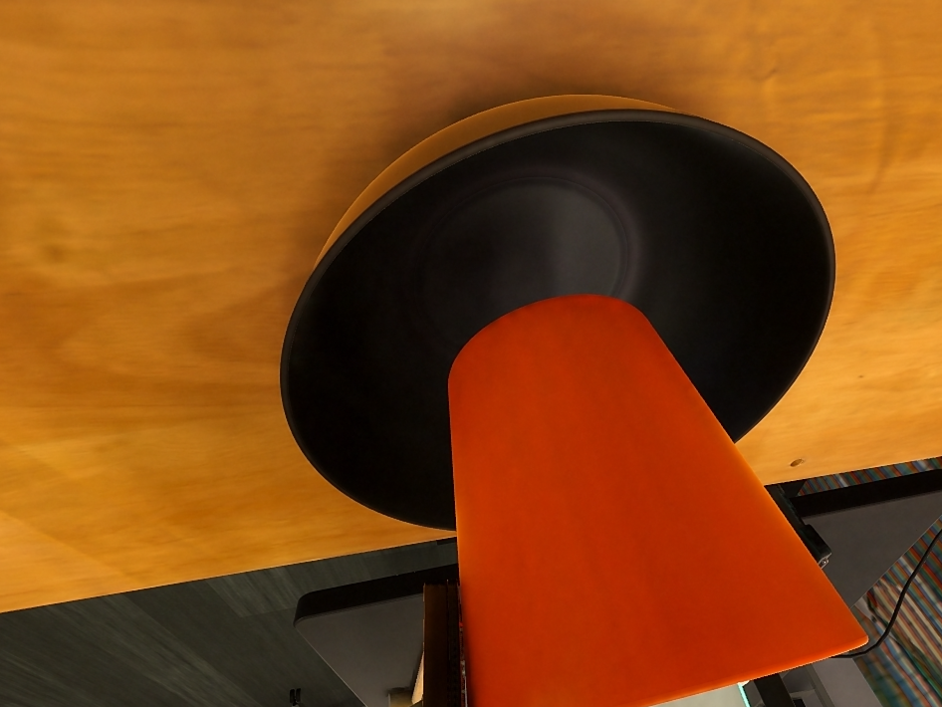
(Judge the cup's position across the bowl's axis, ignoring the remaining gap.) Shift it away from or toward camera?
Away
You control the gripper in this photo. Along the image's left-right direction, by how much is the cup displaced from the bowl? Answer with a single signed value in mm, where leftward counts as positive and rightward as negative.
+1.3 mm
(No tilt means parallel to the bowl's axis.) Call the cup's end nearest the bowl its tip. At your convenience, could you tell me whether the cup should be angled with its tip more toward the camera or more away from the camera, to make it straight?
Away
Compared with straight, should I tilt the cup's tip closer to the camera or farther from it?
Farther from the camera.
